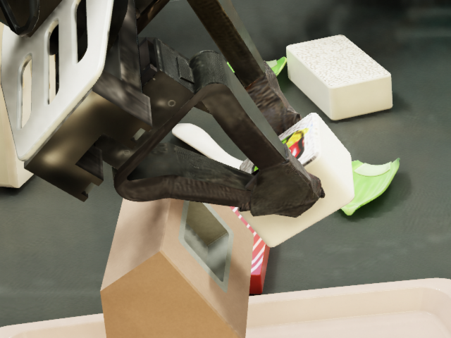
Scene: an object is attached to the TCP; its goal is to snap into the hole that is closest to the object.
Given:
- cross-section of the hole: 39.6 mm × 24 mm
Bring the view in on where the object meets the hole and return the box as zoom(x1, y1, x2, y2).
zoom(130, 88, 380, 338)
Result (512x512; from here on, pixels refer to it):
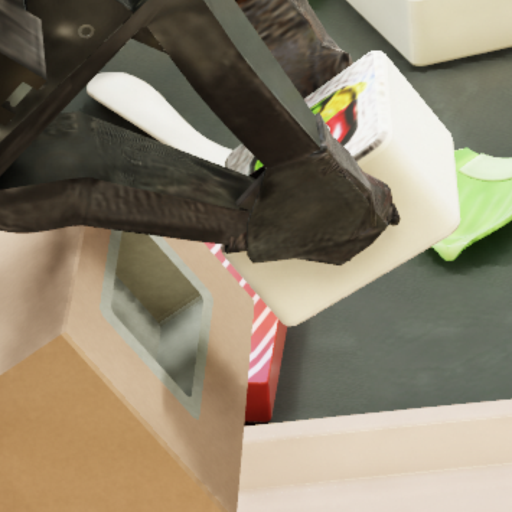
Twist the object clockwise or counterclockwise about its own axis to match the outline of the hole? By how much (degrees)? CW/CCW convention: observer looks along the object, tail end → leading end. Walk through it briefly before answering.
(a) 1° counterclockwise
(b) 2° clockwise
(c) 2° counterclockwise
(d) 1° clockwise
Across its leading end, its midline runs from [218, 203] to [287, 283]
Matched to the hole, that would run from [218, 202] to [287, 284]
So it's rolled about 2° counterclockwise
Answer: b
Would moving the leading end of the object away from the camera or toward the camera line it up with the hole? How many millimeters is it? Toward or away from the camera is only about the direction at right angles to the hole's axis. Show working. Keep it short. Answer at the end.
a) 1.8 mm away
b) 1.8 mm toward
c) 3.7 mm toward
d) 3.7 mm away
Leading end at [253, 244], hole at [158, 302]
Gap along the axis ≈ 23.2 mm
Pushed straight in, it lands at [154, 310]
Its miss has a component of 7.0 px toward the camera
Scale that way ≈ 1.87 px/mm
Offset = 7.0 / 1.87 = 3.7 mm
Answer: d
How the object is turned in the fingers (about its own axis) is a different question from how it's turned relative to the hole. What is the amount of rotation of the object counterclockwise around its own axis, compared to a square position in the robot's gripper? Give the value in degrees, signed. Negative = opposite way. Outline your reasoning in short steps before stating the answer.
Across its leading end, its midline runs from [218, 203] to [287, 283]
Square in the fingers, that would run from [218, 209] to [287, 277]
So it's rolled about 11° clockwise
Answer: -11
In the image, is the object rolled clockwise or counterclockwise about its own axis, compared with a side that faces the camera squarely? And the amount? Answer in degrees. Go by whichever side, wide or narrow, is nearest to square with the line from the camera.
Counterclockwise, 24°
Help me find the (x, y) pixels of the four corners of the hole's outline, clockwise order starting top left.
[125, 208], [203, 297], [192, 401], [109, 308]
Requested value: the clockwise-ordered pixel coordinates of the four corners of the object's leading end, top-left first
[221, 157], [288, 235], [286, 334], [215, 253]
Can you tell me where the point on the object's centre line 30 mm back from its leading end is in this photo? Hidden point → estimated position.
[385, 158]
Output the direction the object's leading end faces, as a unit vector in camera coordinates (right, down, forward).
[-0.79, 0.52, 0.31]
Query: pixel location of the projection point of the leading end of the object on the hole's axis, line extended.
[256, 236]
